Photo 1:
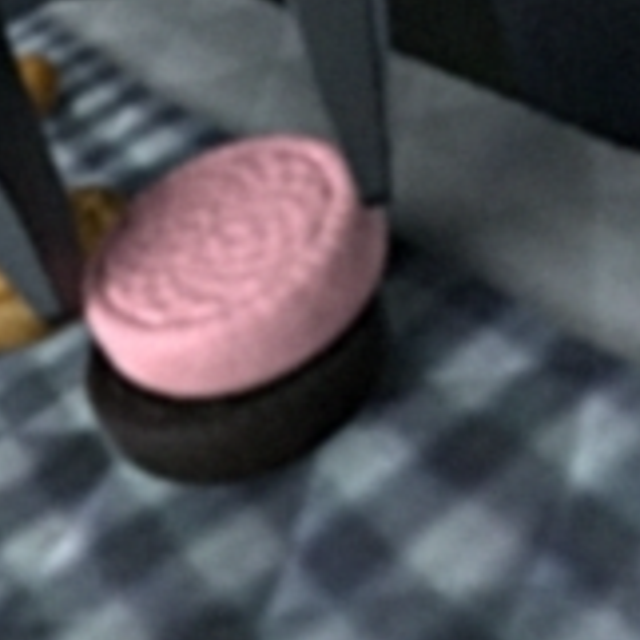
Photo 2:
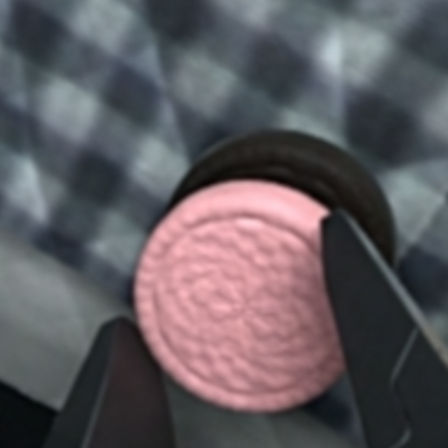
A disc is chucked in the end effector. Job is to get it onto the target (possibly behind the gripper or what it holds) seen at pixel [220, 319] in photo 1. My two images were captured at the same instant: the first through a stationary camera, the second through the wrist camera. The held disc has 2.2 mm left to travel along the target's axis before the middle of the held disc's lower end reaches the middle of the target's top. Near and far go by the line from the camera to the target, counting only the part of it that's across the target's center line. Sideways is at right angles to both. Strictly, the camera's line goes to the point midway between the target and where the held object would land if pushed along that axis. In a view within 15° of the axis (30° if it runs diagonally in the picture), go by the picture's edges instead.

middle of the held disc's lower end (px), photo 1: [246, 283]
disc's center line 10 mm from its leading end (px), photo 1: [214, 228]
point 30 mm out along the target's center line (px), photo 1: [126, 131]
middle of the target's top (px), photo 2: [271, 258]
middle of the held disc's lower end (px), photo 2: [256, 288]
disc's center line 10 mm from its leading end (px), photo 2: [243, 310]
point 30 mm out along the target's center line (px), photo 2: [228, 345]
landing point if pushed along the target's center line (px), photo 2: [259, 282]
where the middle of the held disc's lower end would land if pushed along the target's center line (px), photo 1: [252, 295]

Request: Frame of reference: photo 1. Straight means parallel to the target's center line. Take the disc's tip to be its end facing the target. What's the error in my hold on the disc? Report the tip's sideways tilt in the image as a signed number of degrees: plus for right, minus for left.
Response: 4°

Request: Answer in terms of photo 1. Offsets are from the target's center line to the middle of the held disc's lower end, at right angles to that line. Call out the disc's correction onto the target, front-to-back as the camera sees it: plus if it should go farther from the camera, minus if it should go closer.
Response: -1.7 mm

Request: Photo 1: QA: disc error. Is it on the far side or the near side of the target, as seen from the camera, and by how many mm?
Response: Far side, 1.7 mm

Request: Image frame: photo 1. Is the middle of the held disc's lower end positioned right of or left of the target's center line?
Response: right

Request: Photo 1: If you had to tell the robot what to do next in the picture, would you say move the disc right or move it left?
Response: I'd say move it left.

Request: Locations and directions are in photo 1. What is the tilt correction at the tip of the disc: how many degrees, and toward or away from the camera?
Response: 3° toward the camera

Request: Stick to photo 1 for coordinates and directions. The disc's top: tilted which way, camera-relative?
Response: Toward the camera.

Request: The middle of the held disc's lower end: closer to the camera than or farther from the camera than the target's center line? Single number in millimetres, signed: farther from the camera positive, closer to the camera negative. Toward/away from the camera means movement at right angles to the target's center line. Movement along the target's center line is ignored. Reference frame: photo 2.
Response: 5.4
